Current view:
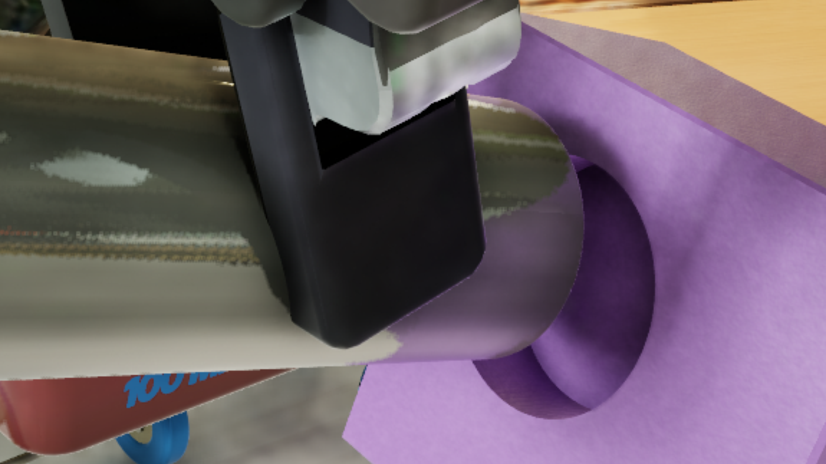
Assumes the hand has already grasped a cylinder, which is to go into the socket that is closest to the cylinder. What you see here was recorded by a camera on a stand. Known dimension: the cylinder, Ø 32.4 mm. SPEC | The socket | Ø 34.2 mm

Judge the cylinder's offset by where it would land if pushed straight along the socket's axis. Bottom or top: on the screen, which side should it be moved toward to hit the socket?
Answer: bottom
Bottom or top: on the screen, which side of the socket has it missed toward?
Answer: top
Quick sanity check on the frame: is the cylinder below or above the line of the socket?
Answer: Above
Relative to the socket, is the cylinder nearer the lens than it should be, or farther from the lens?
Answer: Farther
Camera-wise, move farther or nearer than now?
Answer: Nearer
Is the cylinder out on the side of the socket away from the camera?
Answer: Yes
